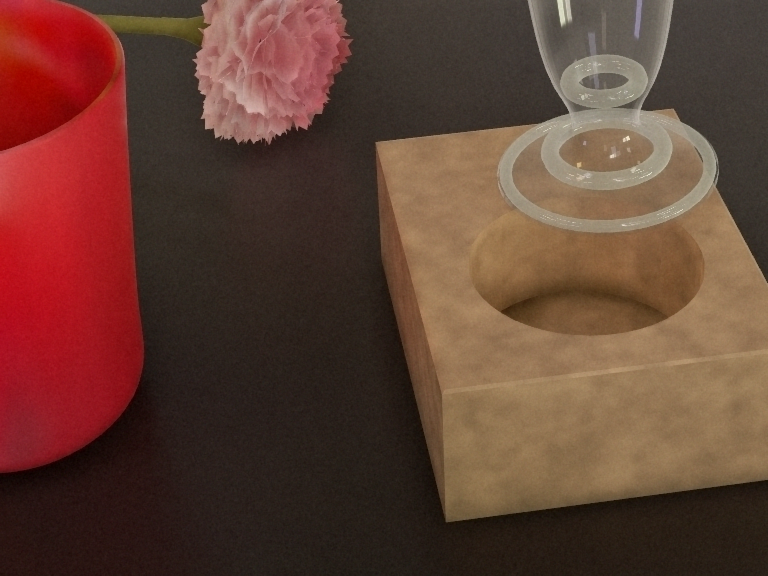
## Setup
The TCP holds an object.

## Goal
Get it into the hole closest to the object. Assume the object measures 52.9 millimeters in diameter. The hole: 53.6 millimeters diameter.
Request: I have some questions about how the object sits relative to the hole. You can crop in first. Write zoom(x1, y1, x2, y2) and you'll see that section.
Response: zoom(308, 0, 768, 460)
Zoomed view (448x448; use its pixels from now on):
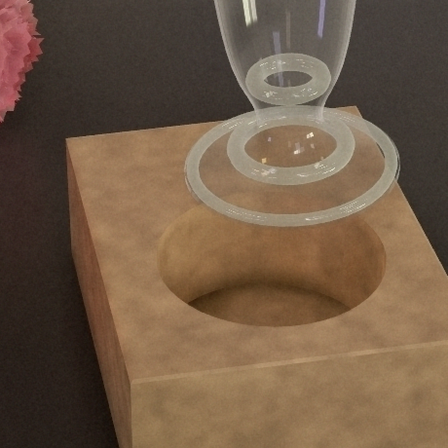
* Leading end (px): (291, 168)
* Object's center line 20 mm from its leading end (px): (289, 99)
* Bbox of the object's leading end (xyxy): [185, 112, 399, 230]
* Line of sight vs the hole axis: 54 deg
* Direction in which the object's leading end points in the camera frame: [0.10, 0.79, 0.60]
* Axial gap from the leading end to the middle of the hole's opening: 0.18 cm
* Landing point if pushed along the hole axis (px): (291, 174)
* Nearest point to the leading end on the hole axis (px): (270, 249)
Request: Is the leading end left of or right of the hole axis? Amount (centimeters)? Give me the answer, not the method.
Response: 0.43 cm right
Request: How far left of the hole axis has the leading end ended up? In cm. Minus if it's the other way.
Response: -0.43
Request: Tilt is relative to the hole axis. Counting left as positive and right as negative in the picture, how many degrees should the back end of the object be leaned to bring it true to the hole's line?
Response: -3°
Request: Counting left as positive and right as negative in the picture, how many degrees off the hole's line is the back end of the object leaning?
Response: 3°
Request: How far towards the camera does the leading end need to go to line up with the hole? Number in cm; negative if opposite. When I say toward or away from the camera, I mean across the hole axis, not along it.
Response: +3.46
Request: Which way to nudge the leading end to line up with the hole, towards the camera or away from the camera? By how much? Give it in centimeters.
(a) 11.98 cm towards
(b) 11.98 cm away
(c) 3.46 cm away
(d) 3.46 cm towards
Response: d
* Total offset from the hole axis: 3.49 cm
